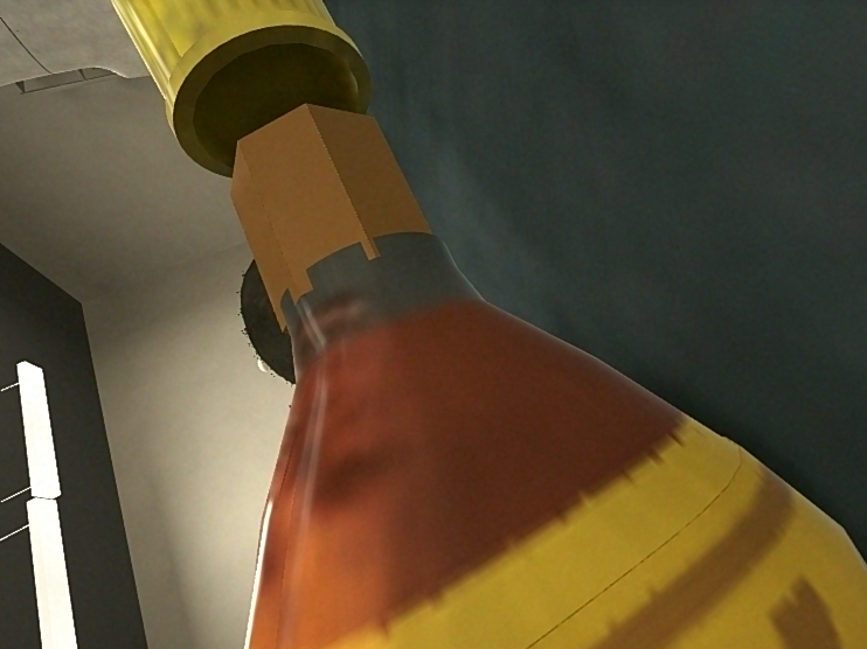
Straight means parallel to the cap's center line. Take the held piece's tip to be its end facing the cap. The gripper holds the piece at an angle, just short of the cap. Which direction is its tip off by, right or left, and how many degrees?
Right, 4 degrees
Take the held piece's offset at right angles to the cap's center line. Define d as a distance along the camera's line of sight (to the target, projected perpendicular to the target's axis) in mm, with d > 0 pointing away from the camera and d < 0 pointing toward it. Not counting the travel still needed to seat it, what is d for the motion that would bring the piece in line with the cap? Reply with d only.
3.2
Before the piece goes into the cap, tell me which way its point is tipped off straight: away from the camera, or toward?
Away
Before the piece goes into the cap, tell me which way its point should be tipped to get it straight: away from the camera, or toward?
Toward
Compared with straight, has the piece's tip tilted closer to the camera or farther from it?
Farther from the camera.
